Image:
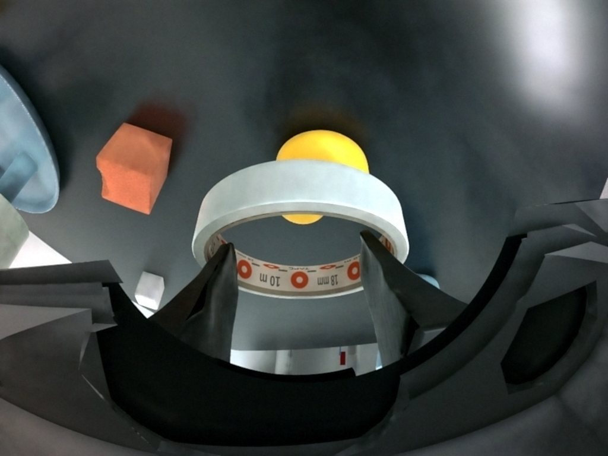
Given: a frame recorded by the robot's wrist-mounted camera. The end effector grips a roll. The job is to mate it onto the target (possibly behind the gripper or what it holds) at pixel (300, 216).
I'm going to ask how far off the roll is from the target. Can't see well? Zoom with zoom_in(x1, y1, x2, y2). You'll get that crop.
zoom_in(100, 40, 400, 340)
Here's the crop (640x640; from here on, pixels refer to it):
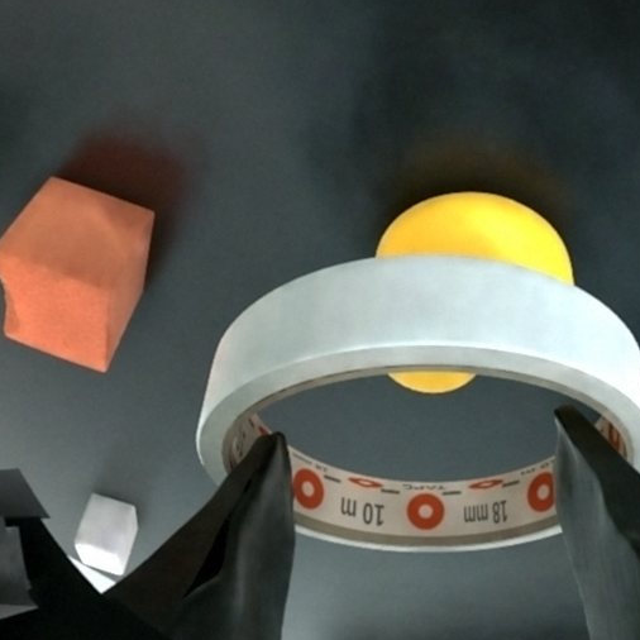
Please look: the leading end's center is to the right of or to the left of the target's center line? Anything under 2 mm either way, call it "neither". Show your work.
Leading end at [428, 404], target at [428, 376]
Gap along the axis ≈ 7.7 mm
Pushed straight on, it lands at [431, 376]
Its miss has a component of 3.0 px right
Scale that way ≈ 4.61 px/mm
Offset = 3.0 / 4.61 = 0.7 mm
So: neither
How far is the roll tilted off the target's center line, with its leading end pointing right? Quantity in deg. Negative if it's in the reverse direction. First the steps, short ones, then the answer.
Leading end at [428, 404]
10 mm back along its center line: [428, 447]
If it were straight, that would be at [424, 444]
The difference has a component of 3.4 px right
At about 4.99 px/mm, that's 3.4 / 4.99 = 0.7 mm
Its tail end leans asin(0.7 / 10) = 4° that way, so its leading end points left
So: -4
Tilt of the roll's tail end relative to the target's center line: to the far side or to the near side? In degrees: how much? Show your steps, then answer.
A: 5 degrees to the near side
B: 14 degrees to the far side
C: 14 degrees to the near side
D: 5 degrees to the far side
Leading end at [428, 404]
10 mm back along its center line: [428, 447]
If it were straight, that would be at [424, 444]
The difference has a component of 2.5 px to the far side
At about 2.74 px/mm, that's 2.5 / 2.74 = 0.9 mm
Its tail end leans asin(0.9 / 10) = 5° that way, so its leading end points to the near side
So: D
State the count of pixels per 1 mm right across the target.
4.6
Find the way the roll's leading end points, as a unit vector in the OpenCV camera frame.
[0.00, -0.85, 0.53]
